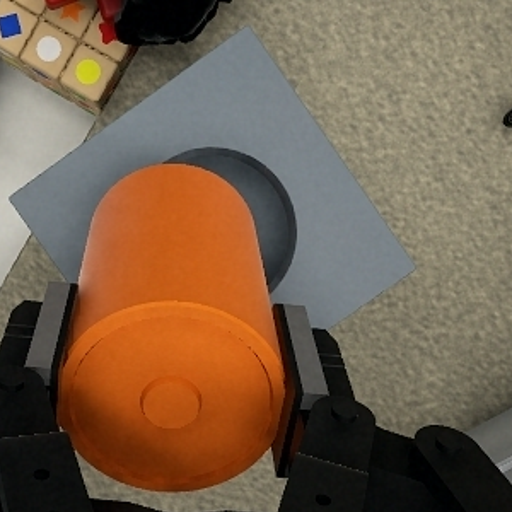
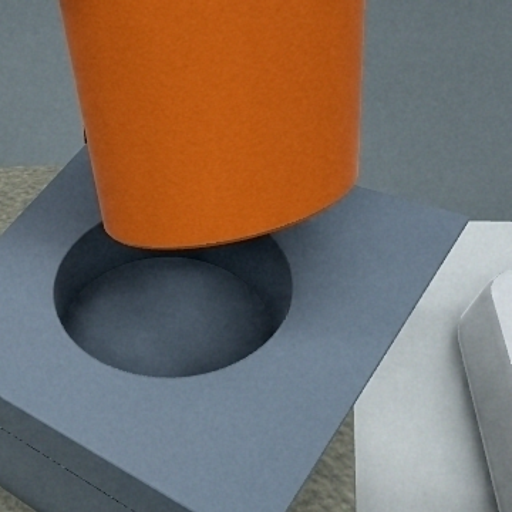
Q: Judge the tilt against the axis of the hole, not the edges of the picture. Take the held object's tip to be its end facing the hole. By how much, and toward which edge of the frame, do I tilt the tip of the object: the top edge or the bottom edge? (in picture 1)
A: 25° toward the bottom edge
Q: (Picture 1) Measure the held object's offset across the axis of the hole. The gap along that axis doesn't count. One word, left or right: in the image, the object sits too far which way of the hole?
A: left
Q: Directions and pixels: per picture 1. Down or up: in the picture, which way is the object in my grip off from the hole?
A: down
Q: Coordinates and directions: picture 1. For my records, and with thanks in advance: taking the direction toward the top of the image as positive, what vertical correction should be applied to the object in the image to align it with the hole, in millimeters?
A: +3.1 mm
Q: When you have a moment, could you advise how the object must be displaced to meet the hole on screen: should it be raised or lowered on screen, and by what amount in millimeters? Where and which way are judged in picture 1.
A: Raised, 3.1 mm
